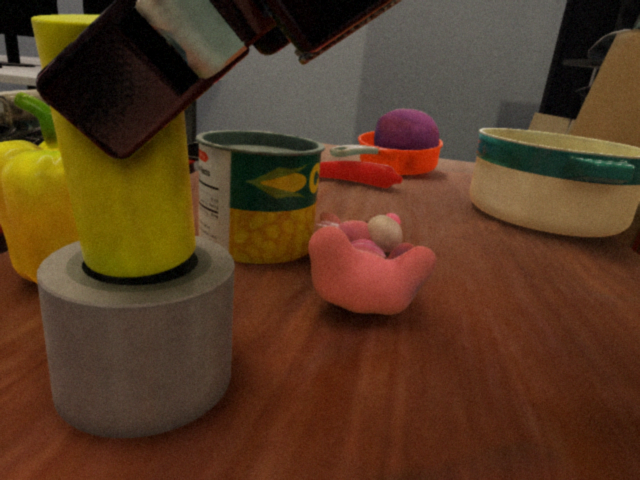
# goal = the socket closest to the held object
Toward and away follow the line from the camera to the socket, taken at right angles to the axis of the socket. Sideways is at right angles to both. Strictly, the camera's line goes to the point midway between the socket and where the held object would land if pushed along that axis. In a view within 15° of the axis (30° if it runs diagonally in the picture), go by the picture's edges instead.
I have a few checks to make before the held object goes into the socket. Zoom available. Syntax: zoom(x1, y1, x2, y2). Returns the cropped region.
zoom(20, 100, 220, 300)
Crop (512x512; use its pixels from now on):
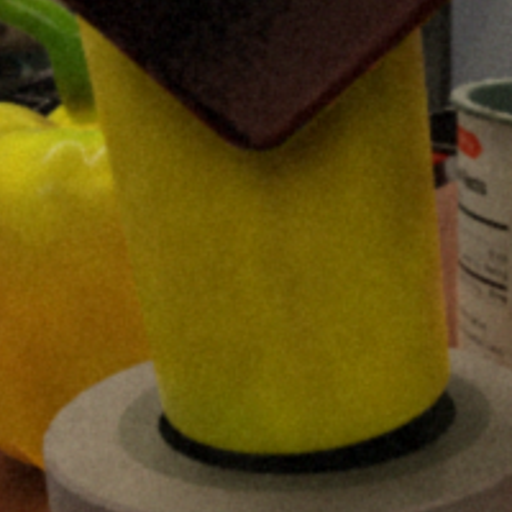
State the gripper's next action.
Swing the held object's back end 5.2 degrees right and 6.3 degrees farther from the camera, pivoting on its lower end. Then push it straight in.
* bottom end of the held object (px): (311, 383)
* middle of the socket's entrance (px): (313, 412)
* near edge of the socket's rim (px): (315, 473)
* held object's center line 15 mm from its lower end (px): (292, 256)
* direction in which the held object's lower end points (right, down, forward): [-0.05, 0.88, 0.47]
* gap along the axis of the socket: 3.6 mm
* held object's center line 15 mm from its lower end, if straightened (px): (306, 250)
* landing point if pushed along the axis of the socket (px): (313, 413)
